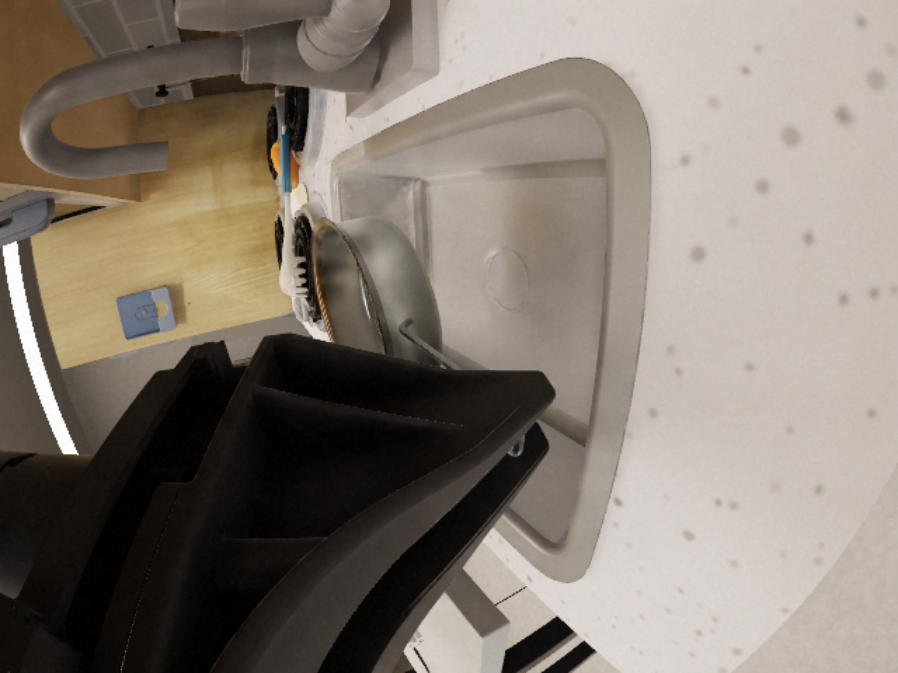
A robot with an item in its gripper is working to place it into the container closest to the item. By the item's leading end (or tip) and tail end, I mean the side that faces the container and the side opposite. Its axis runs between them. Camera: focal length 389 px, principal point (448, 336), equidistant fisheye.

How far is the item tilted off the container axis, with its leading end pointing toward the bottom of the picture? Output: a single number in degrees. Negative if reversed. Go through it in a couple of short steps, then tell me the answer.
Leading end at (397, 302)
20 mm back along its center line: (360, 314)
If it were straight, that would be at (359, 310)
The difference has a component of 4.3 px toward the bottom of the picture
At about 2.09 px/mm, that's 4.3 / 2.09 = 2.1 mm
Its tail end leans asin(2.1 / 20) = 6° that way, so its leading end points toward the top of the picture
Final answer: -6
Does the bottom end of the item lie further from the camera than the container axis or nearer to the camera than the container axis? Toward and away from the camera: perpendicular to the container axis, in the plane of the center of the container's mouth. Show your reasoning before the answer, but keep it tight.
Leading end at (397, 302), container at (405, 303)
Gap along the axis ≈ 7.3 mm
Pushed straight in, it lands at (410, 300)
Its miss has a component of 5.6 px nearer to the camera
Scale that way ≈ 0.78 px/mm
Offset = 5.6 / 0.78 = 7.2 mm
Final answer: Nearer
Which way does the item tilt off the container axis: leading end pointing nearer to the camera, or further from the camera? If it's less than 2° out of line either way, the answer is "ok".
ok
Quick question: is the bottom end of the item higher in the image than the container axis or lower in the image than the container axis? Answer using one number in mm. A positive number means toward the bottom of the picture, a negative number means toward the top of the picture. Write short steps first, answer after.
Leading end at (397, 302), container at (405, 303)
Gap along the axis ≈ 7.3 mm
Pushed straight in, it lands at (410, 300)
Its miss has a component of 1.6 px toward the top of the picture
Scale that way ≈ 1.95 px/mm
Offset = 1.6 / 1.95 = 0.8 mm
Final answer: -0.8
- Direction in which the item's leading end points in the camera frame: [0.83, -0.31, 0.46]
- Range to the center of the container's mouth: 20.3 cm
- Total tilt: 6°
